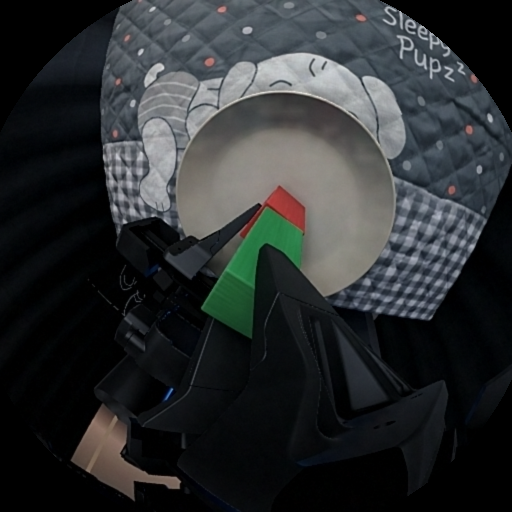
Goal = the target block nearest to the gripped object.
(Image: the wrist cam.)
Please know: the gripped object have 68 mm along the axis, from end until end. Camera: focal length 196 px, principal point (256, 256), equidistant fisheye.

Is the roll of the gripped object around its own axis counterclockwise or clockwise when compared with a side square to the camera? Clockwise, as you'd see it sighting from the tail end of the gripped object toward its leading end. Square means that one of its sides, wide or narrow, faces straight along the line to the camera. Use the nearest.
clockwise

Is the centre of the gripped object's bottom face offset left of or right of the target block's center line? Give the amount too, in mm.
right, 1.5 mm

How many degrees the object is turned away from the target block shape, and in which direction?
6° counterclockwise

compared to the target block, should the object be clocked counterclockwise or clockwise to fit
clockwise

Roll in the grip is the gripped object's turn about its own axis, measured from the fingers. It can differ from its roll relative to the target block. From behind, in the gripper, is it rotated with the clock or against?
against

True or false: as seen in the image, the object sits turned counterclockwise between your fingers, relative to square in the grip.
True

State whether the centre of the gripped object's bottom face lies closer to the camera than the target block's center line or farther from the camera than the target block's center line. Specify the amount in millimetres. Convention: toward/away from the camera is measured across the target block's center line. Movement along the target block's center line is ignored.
closer, 1.5 mm

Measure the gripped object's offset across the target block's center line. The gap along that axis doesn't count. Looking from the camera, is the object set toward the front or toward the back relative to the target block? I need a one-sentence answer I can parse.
It is set toward the front.

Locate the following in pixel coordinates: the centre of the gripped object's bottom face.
(273, 234)

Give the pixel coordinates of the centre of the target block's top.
(270, 234)

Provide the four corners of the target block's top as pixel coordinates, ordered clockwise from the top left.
(266, 201), (305, 234), (274, 263), (238, 235)

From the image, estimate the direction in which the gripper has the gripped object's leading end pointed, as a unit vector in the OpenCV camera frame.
[0.24, -0.52, 0.82]

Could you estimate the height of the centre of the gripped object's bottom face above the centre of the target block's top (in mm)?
1.2 mm

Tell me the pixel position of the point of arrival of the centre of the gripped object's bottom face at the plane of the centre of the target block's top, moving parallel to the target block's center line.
(273, 233)

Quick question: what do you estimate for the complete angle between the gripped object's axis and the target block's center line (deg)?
0°
